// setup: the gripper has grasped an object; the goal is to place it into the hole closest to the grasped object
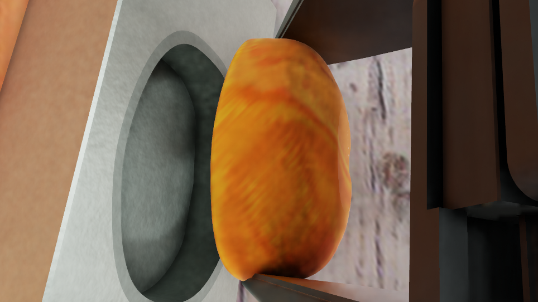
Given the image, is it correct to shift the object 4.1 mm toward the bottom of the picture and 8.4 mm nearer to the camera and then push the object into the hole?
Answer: Yes. It's already straight, so go ahead.
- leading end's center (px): (255, 158)
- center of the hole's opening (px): (189, 172)
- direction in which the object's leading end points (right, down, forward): [-0.91, 0.03, 0.42]
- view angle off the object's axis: 64°
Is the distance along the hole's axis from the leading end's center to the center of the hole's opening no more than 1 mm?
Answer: no
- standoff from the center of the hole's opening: 15.7 mm
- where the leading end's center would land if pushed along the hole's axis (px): (206, 157)
